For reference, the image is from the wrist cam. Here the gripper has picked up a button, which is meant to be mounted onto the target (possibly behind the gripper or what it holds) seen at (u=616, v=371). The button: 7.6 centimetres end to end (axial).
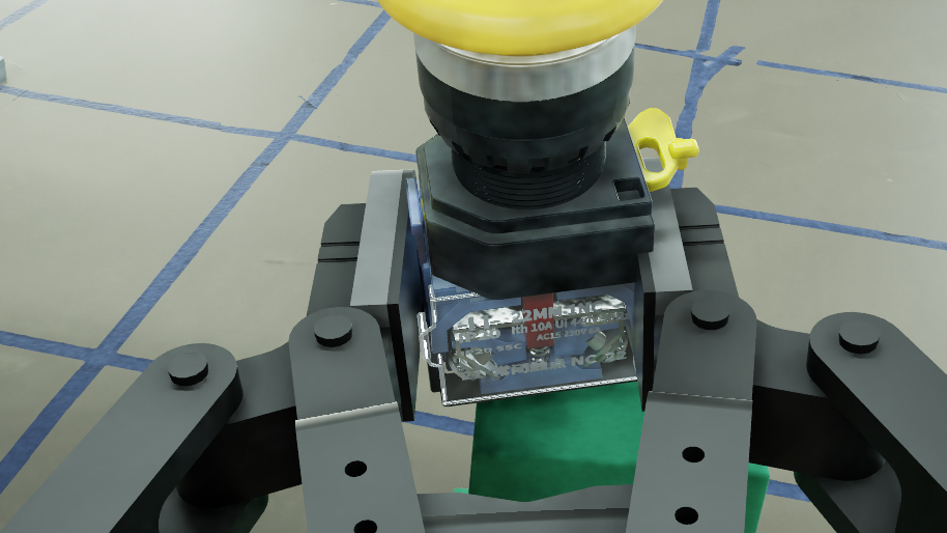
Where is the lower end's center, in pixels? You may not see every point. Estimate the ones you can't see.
(530, 334)

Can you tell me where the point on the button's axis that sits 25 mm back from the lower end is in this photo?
(526, 224)

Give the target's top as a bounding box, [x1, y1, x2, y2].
[470, 284, 773, 476]

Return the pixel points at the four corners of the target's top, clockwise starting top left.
(486, 284), (736, 305), (773, 476), (470, 451)

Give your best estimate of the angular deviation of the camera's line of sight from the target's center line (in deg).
55

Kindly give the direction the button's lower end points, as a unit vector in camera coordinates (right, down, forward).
[0.03, 0.69, 0.73]

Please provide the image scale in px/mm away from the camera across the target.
3.4

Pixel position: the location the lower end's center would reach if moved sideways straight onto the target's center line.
(623, 327)

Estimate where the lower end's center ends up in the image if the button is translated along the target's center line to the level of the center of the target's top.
(525, 379)

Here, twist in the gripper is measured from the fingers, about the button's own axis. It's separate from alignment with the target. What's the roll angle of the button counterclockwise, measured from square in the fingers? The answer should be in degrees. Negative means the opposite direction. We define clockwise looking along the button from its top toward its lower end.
7

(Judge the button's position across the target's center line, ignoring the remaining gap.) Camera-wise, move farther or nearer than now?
Farther

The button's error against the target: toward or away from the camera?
Toward

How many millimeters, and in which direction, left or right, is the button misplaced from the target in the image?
15.1 mm, left

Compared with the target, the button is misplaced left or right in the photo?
Left

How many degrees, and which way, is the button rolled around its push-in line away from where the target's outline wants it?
10° counterclockwise.

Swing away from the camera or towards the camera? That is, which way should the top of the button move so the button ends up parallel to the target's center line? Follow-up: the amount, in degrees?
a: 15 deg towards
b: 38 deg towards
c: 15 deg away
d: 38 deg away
c

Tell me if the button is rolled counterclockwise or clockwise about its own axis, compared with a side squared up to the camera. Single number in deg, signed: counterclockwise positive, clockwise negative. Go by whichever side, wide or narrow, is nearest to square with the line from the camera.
7

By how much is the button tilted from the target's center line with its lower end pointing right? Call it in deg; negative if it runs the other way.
5

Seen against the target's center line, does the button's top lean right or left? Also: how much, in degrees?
5 deg left

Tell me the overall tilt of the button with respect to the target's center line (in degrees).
15

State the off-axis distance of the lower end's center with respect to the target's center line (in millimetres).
16.2
